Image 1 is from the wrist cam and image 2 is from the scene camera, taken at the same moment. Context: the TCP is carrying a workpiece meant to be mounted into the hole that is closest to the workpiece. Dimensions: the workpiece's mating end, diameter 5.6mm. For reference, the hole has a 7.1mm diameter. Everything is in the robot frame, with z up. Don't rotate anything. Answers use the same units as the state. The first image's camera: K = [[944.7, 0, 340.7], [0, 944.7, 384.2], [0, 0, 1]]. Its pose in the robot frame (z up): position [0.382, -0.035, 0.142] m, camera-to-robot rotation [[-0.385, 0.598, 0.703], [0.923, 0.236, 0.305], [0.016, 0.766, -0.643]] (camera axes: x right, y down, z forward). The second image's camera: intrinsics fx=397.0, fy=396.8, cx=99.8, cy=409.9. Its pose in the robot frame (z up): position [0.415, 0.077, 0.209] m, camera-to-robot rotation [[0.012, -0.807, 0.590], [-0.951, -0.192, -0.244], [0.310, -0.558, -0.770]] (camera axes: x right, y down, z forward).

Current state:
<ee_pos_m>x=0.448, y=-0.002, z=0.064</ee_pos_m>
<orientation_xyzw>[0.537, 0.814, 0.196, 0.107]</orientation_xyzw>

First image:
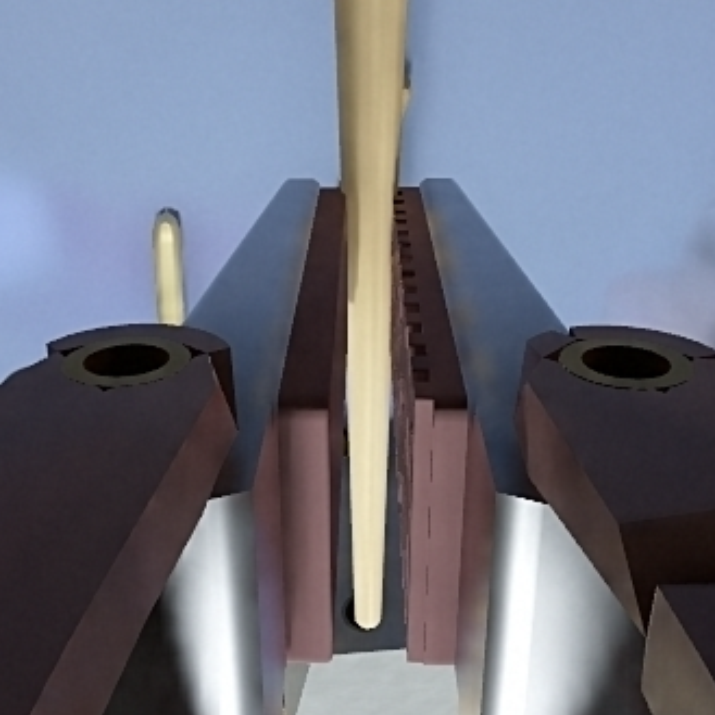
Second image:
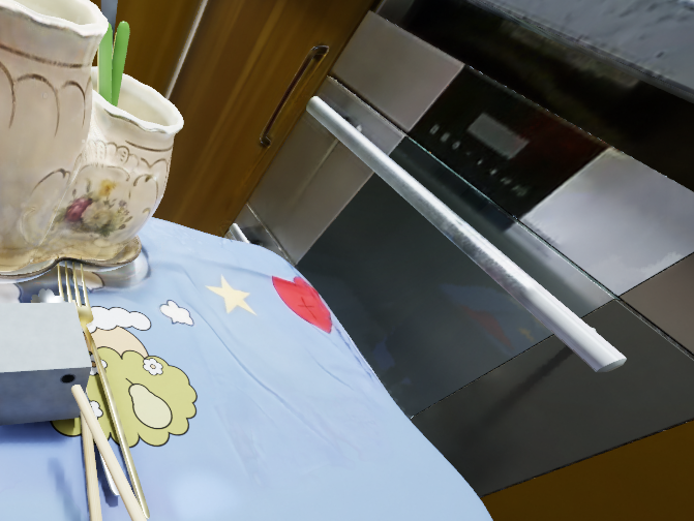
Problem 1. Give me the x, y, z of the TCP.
x=0.448, y=-0.002, z=0.064
